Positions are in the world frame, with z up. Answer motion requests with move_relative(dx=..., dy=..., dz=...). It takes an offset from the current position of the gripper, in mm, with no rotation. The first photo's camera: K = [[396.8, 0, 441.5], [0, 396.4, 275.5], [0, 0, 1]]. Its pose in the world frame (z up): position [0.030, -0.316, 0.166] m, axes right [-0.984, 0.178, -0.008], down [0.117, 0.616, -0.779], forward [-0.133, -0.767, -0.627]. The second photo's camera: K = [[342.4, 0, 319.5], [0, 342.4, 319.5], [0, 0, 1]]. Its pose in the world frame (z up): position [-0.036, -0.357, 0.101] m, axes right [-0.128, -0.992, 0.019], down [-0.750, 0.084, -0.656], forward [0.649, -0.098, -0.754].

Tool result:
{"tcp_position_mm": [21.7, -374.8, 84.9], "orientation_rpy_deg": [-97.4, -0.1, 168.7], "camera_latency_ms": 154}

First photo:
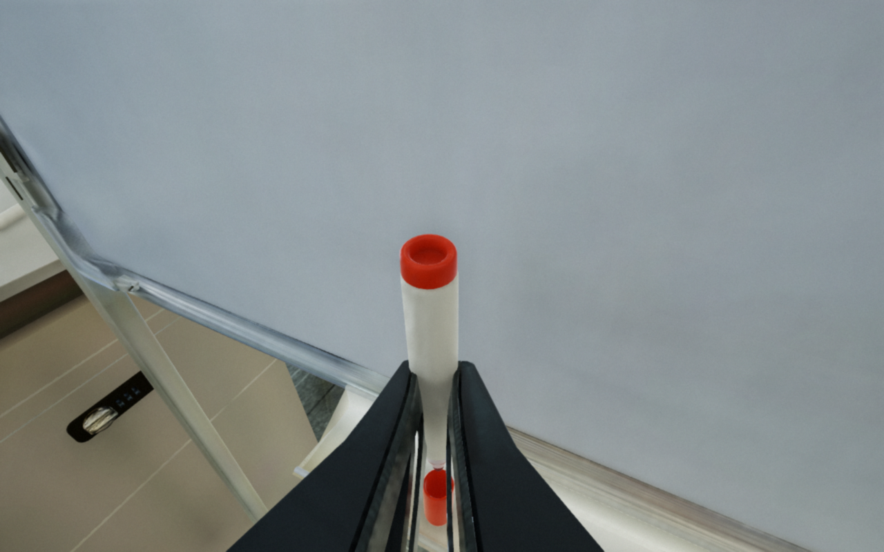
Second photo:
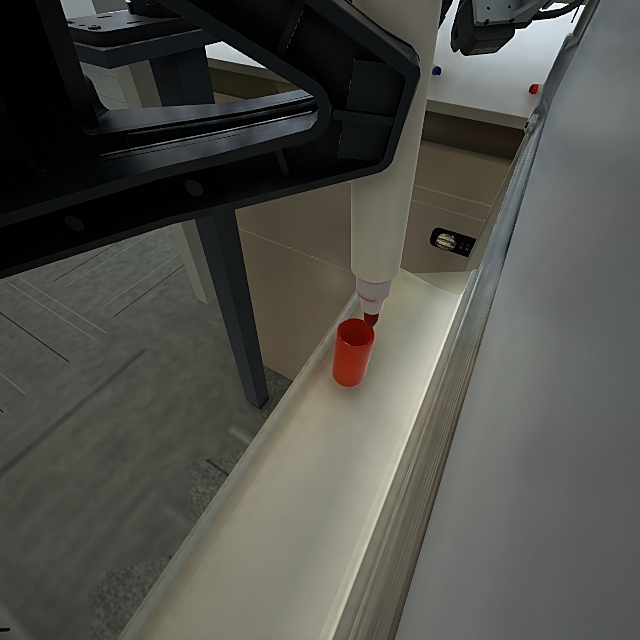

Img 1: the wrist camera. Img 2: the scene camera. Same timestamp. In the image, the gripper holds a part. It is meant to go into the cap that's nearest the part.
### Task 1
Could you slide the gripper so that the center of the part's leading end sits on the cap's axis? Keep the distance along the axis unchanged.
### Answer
move_relative(dx=0.7, dy=3.5, dz=0.0)
